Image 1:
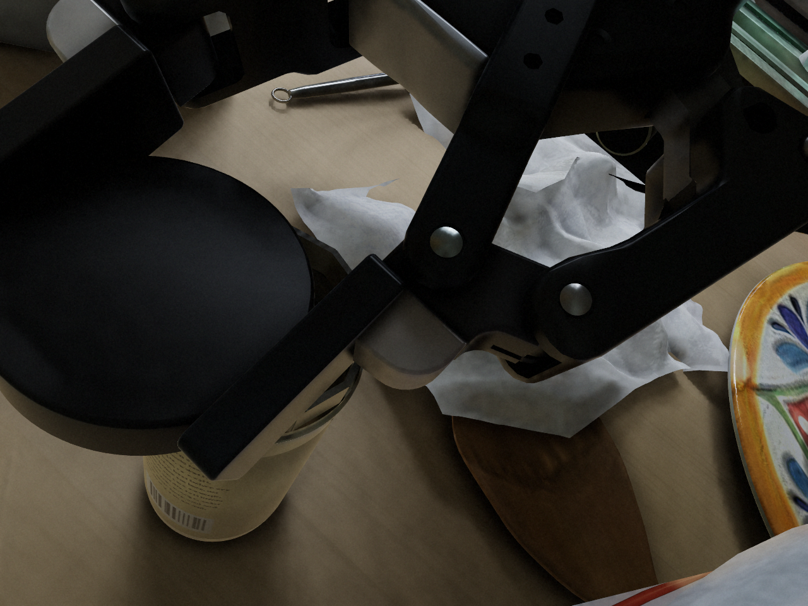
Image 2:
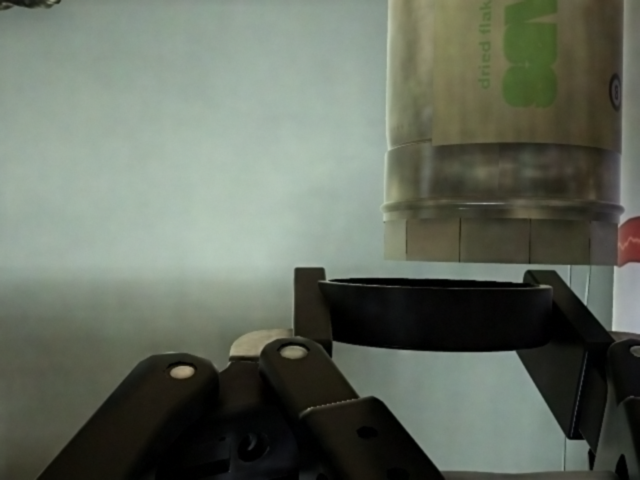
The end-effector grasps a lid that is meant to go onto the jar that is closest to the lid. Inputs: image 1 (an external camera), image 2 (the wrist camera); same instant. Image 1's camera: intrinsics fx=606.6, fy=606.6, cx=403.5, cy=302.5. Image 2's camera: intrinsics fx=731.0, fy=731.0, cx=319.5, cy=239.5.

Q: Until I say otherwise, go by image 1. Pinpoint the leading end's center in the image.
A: (156, 311)
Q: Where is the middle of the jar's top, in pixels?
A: (263, 309)
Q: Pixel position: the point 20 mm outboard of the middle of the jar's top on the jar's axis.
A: (279, 247)
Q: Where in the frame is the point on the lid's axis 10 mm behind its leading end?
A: (156, 279)
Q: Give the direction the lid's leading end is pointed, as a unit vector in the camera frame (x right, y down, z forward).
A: [-0.32, 0.51, 0.80]
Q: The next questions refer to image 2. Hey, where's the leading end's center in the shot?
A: (431, 282)
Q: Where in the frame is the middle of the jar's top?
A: (496, 262)
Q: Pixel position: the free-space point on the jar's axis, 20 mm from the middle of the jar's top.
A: (494, 364)
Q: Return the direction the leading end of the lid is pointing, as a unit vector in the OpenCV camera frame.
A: [0.02, -1.00, 0.01]
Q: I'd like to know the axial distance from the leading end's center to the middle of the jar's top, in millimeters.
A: 4.8
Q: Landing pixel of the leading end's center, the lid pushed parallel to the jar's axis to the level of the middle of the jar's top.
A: (432, 260)
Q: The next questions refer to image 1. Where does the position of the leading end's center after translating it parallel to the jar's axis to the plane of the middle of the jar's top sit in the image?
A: (156, 325)
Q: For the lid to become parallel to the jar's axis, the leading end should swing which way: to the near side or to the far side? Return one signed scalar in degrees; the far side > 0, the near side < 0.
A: 0
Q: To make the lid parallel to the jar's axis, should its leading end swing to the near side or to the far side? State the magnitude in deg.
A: 0 degrees
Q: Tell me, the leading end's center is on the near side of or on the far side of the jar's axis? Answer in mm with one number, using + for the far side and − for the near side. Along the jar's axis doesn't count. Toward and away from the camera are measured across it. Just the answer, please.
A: -6.0
